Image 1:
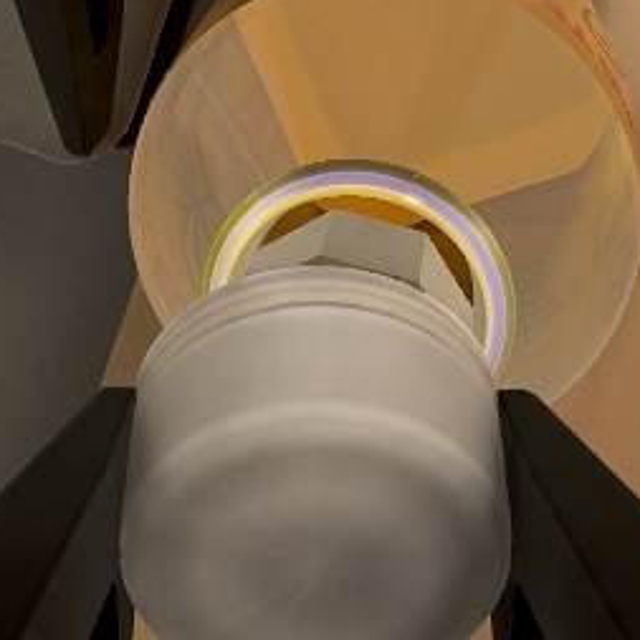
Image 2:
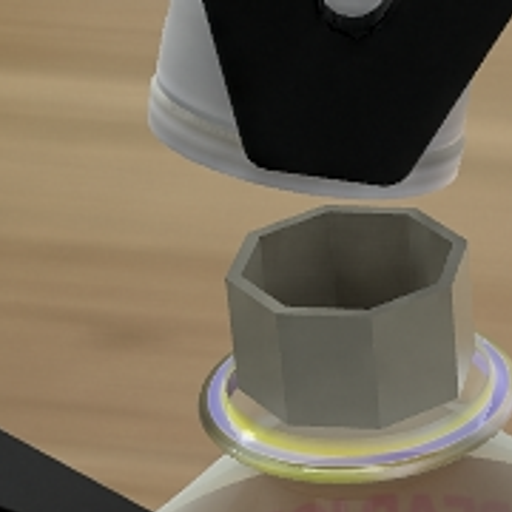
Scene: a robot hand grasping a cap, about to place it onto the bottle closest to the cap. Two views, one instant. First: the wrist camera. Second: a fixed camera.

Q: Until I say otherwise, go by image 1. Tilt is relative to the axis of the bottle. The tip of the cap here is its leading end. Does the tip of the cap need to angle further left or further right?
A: Further right

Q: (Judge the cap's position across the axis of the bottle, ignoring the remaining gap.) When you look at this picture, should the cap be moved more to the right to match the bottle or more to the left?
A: right

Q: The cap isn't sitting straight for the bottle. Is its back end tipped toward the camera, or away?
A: Away

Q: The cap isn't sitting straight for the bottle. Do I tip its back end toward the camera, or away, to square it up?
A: Toward

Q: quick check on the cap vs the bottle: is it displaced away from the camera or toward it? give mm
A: toward the camera, 3.0 mm
